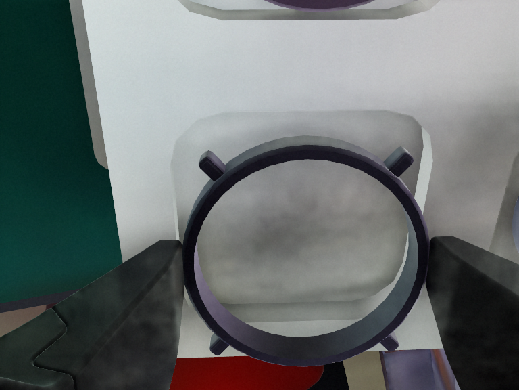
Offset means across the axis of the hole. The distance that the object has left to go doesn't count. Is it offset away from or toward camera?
Away
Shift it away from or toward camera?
Toward
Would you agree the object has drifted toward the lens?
No
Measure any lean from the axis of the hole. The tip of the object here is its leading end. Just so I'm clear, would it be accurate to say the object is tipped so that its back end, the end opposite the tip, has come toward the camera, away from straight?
Yes
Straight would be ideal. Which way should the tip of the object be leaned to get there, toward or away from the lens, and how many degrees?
Toward the lens, 11°
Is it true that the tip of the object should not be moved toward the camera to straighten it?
No
